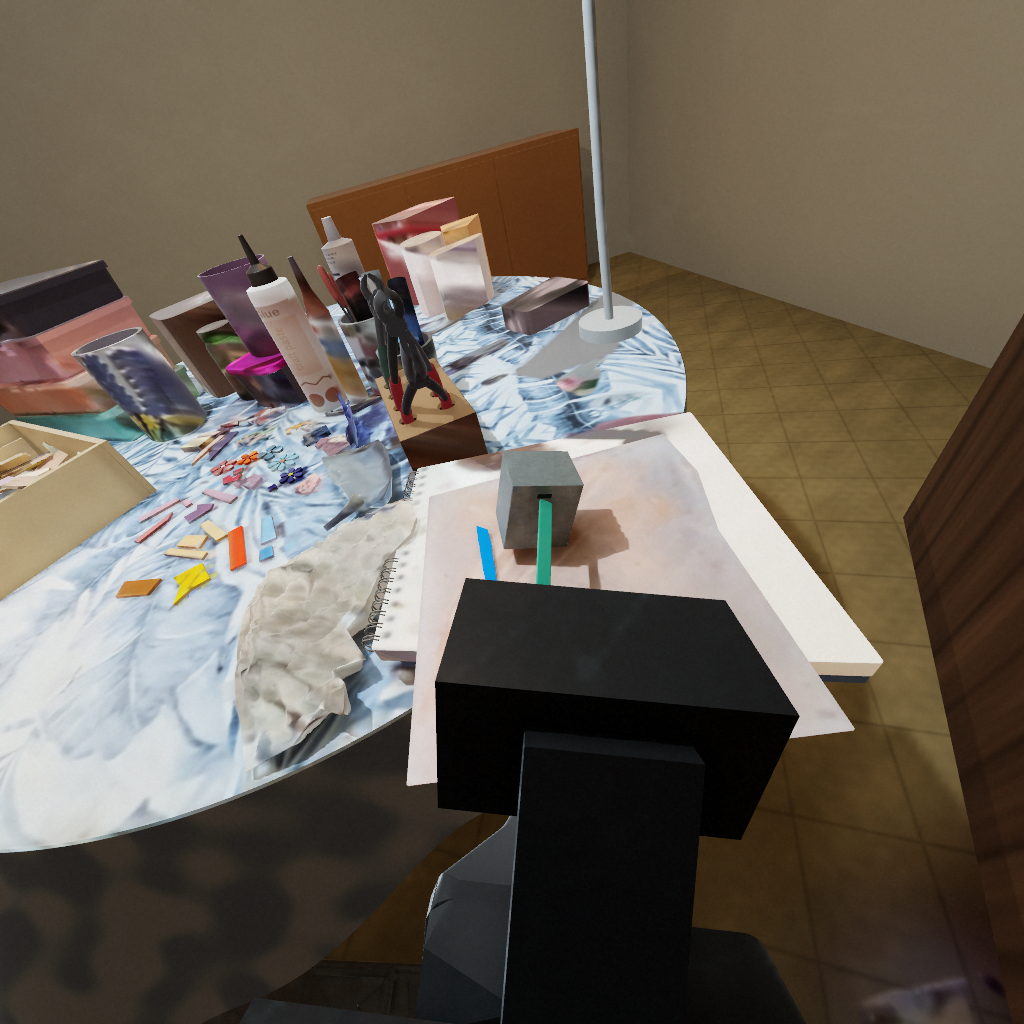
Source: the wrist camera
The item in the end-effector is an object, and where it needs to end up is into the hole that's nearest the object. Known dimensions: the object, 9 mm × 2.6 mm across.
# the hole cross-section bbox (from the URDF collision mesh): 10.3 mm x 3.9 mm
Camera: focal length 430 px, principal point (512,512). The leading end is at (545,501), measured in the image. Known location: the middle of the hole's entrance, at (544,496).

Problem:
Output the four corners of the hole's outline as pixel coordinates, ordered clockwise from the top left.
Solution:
(537,494), (552,494), (551,498), (537,498)
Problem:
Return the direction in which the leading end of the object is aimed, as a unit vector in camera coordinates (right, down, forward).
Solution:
[0.08, -0.66, 0.75]
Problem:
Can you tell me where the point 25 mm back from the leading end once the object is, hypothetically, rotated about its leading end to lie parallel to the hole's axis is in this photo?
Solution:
(554,526)
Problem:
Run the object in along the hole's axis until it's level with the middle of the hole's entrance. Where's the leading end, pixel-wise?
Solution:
(544,498)
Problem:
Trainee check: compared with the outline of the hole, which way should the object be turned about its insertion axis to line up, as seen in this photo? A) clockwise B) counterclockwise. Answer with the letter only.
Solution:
B
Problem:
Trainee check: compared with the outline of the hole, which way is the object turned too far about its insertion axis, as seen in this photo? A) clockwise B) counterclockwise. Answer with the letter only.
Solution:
A
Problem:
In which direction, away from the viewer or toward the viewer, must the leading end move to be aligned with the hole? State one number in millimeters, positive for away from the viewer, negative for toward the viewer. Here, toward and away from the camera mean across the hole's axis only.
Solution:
-2
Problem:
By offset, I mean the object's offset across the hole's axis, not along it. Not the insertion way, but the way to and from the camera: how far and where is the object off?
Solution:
2 mm too far from the camera
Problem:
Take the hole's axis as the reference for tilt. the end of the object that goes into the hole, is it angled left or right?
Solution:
right
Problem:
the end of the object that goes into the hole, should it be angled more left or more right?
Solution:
left
